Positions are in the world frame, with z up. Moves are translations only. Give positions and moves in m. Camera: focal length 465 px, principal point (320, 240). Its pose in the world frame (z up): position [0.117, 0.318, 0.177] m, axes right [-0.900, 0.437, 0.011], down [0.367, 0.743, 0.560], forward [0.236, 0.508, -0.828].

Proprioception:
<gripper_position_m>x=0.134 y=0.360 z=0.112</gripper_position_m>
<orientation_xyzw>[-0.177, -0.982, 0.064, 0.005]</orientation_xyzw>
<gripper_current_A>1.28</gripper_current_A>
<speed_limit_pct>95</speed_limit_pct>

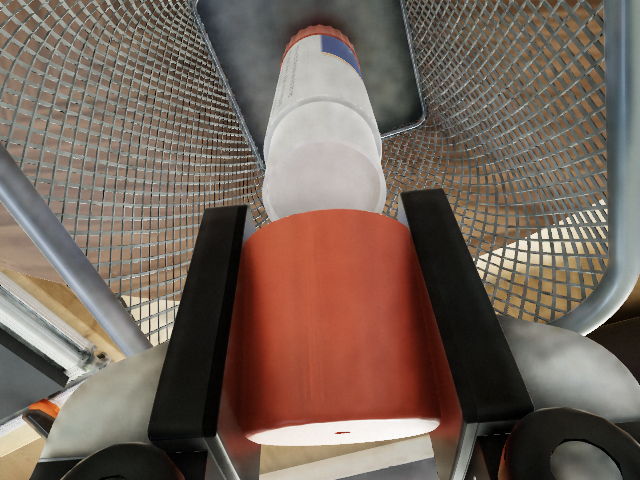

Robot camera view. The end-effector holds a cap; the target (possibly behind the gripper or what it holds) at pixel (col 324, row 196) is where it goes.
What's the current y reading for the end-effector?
0.360
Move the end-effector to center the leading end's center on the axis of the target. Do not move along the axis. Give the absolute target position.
x=0.134 y=0.359 z=0.112
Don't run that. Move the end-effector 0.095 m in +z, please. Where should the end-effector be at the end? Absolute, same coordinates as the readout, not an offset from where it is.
x=0.134 y=0.360 z=0.207
